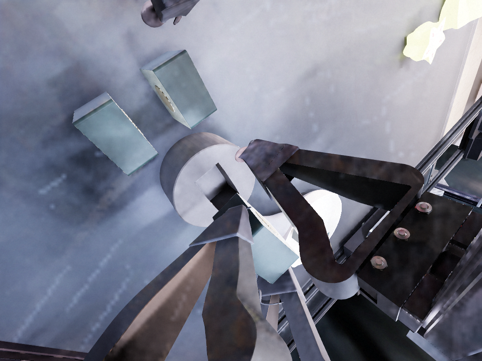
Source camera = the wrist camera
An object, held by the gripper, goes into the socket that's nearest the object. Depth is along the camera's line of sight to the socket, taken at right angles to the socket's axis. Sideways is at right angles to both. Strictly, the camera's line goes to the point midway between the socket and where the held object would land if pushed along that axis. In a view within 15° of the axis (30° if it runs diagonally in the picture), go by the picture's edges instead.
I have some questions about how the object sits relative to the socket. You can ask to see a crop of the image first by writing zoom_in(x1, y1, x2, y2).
zoom_in(110, 140, 290, 320)
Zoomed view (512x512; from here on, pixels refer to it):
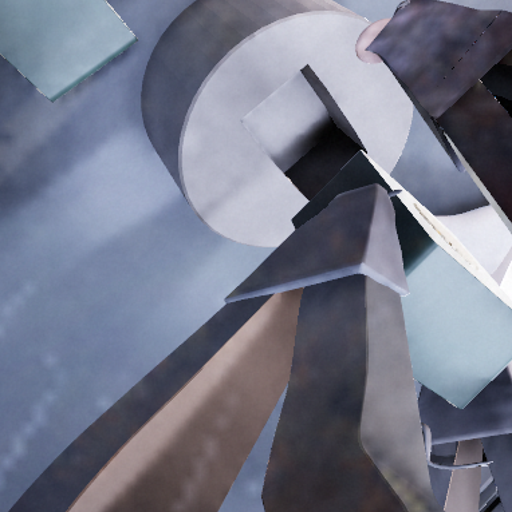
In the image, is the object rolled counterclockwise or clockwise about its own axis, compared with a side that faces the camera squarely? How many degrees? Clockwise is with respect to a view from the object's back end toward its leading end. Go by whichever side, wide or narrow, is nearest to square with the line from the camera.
Counterclockwise, 12.7°
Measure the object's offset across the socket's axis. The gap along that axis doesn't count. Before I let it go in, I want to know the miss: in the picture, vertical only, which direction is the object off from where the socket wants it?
Down
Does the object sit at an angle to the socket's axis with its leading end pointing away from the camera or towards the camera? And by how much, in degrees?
Away, 12.3°
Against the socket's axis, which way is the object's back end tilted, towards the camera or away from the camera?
Towards
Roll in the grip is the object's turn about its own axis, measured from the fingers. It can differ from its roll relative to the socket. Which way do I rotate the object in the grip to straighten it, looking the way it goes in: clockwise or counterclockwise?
clockwise
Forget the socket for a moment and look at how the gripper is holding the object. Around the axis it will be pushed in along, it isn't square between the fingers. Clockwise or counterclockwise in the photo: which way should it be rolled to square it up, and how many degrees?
clockwise, 7.6 degrees
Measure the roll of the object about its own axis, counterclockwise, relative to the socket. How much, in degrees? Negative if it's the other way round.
10.0
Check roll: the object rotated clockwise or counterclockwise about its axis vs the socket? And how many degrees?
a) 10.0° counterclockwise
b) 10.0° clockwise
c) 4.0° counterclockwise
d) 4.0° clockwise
a
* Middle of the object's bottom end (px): (376, 225)
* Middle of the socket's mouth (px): (309, 138)
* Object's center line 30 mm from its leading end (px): (434, 309)
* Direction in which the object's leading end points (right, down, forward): [-0.35, -0.36, 0.86]
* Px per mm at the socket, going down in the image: 3.7
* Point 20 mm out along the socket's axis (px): (347, 173)
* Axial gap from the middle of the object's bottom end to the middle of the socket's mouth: 37.2 mm
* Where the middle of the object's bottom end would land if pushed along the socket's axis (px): (301, 151)
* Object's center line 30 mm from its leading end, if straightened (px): (462, 310)
